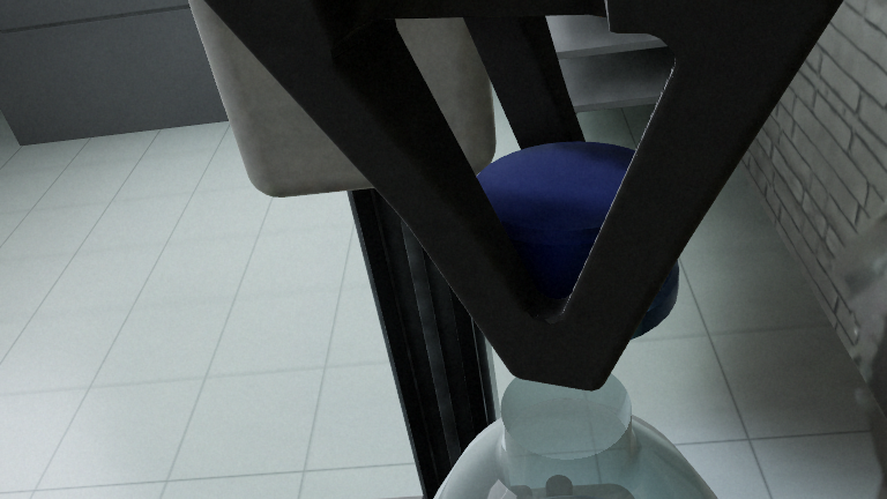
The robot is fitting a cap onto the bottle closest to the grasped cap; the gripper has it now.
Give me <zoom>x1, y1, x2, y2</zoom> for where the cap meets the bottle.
<zoom>280, 49, 730, 499</zoom>
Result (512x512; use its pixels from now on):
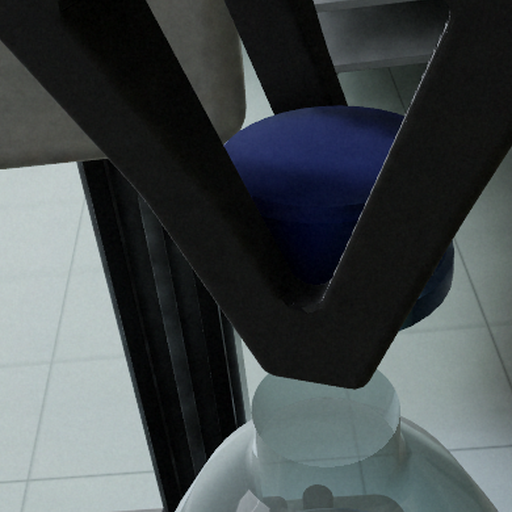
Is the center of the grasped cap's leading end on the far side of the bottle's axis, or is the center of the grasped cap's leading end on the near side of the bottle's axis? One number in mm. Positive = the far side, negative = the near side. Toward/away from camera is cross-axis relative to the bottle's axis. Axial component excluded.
-1.3
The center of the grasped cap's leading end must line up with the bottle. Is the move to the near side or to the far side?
far side
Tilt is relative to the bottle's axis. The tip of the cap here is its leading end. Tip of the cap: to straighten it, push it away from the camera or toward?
Away
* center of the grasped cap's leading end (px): x=331, y=268
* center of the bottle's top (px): x=324, y=406
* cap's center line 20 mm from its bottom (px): x=327, y=151
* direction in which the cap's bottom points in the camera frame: [0.12, 0.84, 0.52]
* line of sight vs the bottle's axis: 41.1°
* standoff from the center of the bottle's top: 32.8 mm
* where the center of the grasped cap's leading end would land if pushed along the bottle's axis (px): x=338, y=411
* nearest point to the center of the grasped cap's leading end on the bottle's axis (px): x=316, y=263
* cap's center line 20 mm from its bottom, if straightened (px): x=326, y=157
